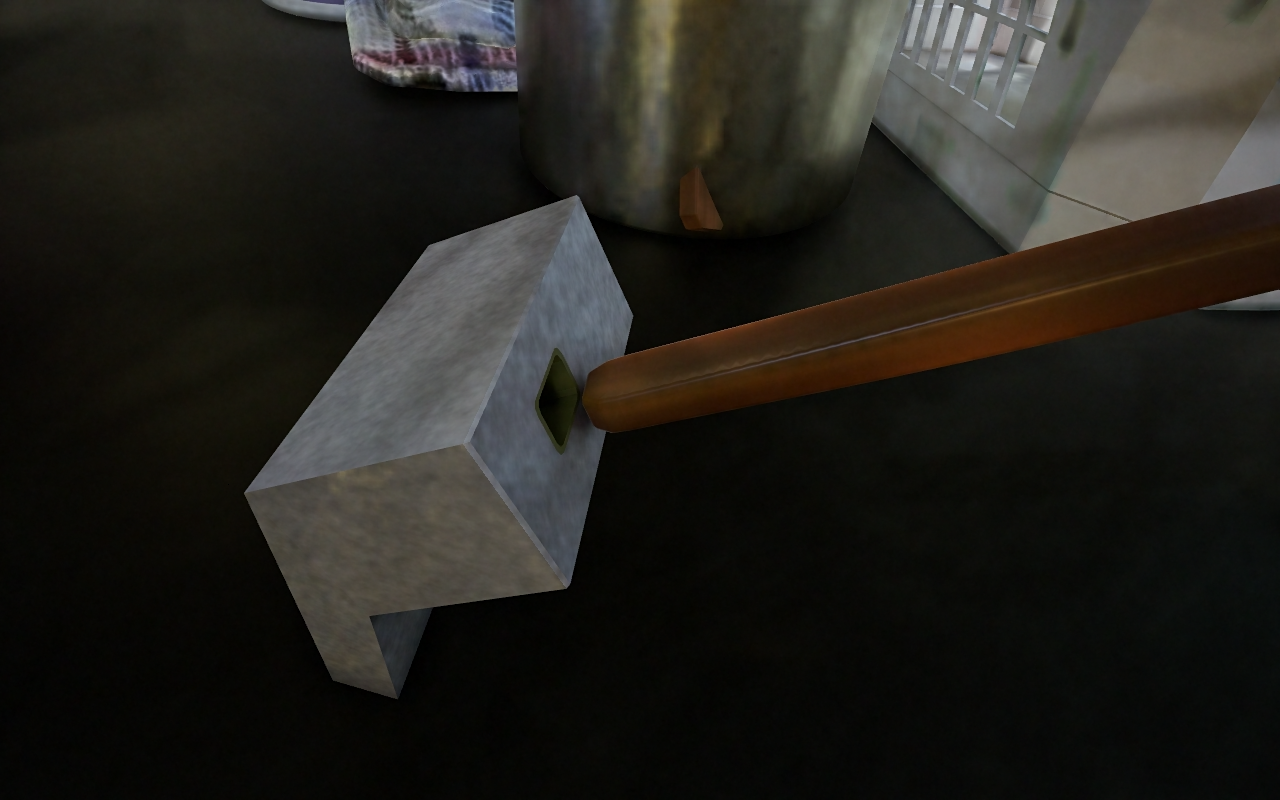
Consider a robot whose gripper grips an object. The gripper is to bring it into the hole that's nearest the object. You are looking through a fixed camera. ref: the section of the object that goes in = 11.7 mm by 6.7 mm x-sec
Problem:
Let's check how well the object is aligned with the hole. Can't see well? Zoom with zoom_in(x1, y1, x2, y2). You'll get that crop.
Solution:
zoom_in(400, 210, 830, 640)
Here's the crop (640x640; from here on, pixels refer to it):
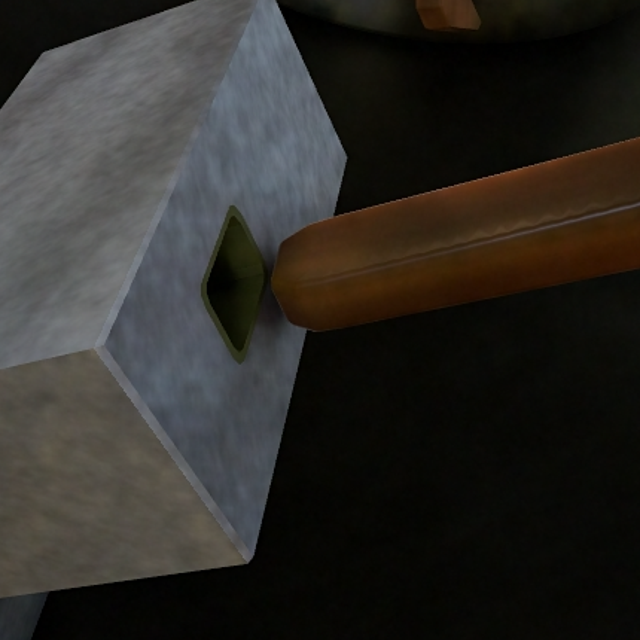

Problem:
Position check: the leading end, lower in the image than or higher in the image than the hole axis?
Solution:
Lower

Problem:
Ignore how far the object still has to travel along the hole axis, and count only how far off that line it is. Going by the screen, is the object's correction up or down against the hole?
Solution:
The correction is up on the screen.

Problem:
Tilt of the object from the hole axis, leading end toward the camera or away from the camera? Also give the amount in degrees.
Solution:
0°

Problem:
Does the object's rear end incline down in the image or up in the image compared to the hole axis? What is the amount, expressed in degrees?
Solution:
Down, 1°

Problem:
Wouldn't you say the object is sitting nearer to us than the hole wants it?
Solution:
No

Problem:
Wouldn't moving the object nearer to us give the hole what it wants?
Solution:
Yes
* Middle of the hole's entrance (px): [236, 281]
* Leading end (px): [282, 283]
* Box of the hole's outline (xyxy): [206, 216, 263, 352]
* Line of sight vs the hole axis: 65°
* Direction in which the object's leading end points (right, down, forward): [-0.93, 0.20, 0.31]
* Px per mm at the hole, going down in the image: 10.4
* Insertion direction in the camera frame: [-0.92, 0.21, 0.32]
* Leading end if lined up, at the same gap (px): [246, 279]
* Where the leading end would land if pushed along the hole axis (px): [273, 285]
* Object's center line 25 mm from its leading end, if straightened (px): [518, 228]
